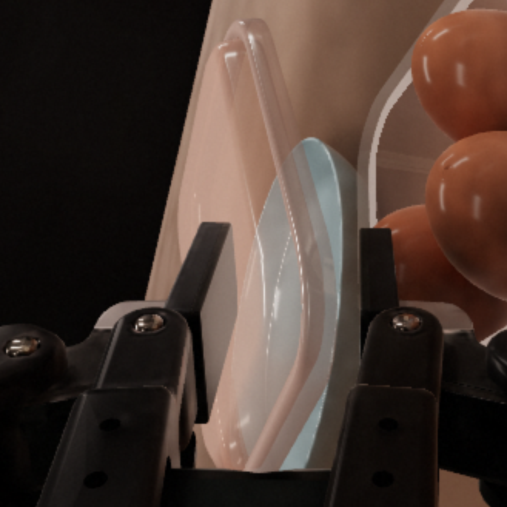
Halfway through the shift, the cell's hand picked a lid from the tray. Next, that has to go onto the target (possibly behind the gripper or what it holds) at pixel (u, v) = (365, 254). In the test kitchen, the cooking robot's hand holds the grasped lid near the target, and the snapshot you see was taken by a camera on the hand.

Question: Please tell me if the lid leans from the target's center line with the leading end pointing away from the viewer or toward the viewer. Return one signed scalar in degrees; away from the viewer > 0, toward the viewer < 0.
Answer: 3
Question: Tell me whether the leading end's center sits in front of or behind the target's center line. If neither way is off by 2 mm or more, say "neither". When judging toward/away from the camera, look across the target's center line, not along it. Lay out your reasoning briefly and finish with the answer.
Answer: Leading end at [254, 248], target at [365, 254]
Gap along the axis ≈ 30.6 mm
Pushed straight on, it lands at [359, 264]
Its miss has a component of 4.9 px away from the viewer
Scale that way ≈ 1.25 px/mm
Offset = 4.9 / 1.25 = 3.9 mm
So: Behind
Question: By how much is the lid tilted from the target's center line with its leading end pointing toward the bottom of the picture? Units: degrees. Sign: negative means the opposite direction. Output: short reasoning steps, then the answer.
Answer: Leading end at [254, 248]
10 mm back along its center line: [217, 250]
If it were straight, that would be at [218, 242]
The difference has a component of 8.0 px toward the bottom of the picture
At about 3.85 px/mm, that's 8.0 / 3.85 = 2.1 mm
Its back end leans asin(2.1 / 10) = 12° that way, so its leading end points toward the top of the picture
So: -12
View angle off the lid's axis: 75 degrees
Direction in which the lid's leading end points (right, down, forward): [0.93, 0.02, 0.36]
